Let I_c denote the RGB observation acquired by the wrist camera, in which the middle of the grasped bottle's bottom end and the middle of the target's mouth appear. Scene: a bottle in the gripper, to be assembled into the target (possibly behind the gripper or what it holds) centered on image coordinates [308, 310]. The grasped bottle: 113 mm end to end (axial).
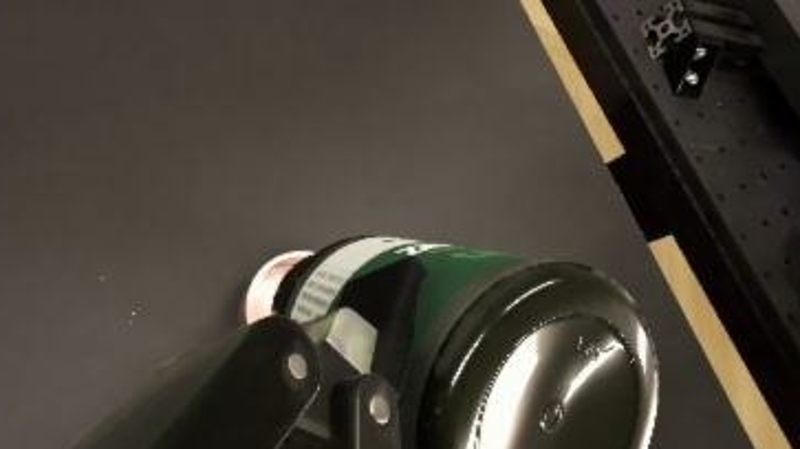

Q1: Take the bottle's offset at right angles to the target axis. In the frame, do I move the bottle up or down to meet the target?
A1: up
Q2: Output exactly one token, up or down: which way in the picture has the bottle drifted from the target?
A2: down
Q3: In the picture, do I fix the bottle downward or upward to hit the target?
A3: Fix it upward in the picture.
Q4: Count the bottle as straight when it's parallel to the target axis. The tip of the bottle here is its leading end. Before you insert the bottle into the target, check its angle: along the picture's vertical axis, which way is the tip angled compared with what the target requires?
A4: Up
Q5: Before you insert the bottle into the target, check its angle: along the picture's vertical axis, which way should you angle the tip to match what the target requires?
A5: Down
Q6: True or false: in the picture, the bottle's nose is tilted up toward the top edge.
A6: True
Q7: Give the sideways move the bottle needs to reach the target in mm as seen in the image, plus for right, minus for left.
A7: -2.4 mm
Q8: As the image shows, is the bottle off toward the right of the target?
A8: Yes
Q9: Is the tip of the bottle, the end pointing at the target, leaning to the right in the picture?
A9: No
